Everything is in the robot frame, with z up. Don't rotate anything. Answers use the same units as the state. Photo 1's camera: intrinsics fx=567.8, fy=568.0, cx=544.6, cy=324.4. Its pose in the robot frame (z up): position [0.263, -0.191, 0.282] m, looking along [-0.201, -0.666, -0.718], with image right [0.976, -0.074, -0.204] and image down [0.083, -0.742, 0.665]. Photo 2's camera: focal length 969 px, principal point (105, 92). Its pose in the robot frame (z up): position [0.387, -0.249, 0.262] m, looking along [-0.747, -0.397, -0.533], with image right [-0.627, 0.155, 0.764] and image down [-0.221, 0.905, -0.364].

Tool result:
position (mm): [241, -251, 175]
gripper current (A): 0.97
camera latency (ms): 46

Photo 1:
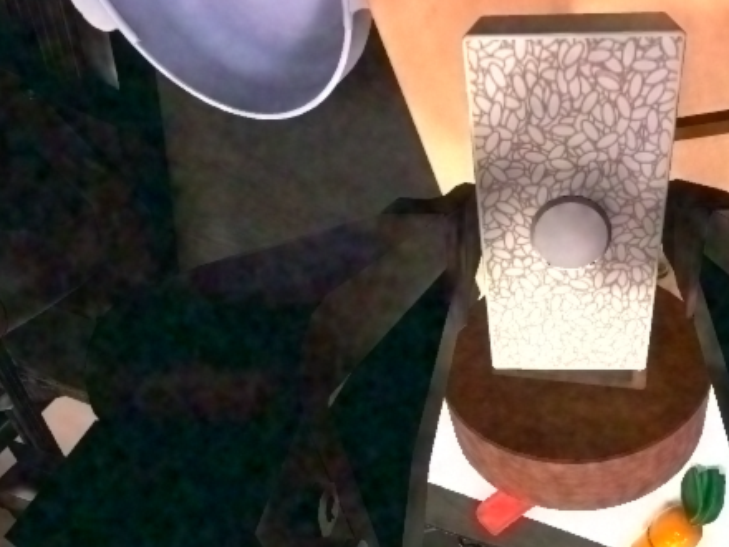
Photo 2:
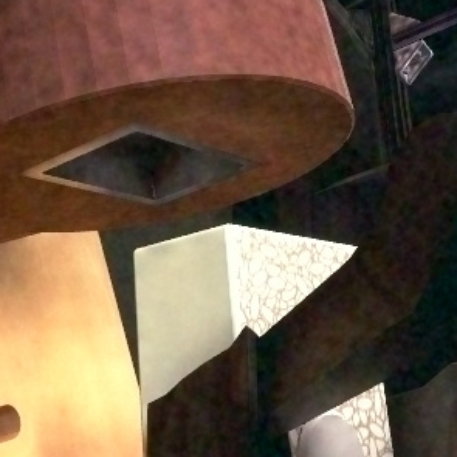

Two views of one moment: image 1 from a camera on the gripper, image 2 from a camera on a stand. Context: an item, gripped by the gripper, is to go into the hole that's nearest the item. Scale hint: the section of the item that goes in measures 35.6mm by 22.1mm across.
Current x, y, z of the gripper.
[241, -251, 175]
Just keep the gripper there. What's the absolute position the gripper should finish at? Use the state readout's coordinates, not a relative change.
[241, -251, 175]
